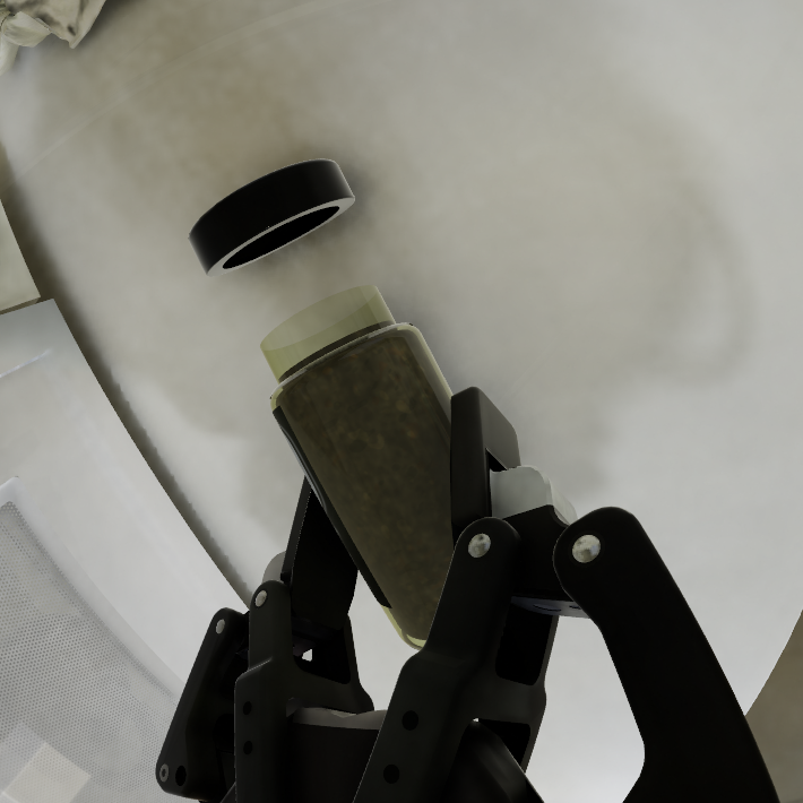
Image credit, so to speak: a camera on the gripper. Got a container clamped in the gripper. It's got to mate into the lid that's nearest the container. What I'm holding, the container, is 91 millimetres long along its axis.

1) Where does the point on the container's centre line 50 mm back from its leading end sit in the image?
(406, 486)

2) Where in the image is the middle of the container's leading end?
(319, 318)

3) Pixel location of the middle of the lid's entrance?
(280, 237)

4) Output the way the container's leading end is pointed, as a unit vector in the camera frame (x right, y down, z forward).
[-0.46, -0.89, -0.03]

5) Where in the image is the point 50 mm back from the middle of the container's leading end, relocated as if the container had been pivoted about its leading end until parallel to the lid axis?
(400, 472)

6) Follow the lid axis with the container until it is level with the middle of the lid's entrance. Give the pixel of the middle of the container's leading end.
(277, 237)

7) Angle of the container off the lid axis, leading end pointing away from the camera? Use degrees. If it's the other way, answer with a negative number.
15

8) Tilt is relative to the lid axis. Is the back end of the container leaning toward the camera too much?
Yes

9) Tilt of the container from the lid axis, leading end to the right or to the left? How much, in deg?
0°

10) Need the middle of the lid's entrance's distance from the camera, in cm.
12.3 cm

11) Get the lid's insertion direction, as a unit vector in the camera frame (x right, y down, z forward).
[-0.44, -0.85, -0.29]

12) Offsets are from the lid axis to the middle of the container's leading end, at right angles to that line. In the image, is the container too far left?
Yes

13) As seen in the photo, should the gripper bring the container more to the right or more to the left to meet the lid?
It should bring it more to the right.

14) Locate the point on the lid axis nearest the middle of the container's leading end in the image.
(321, 316)
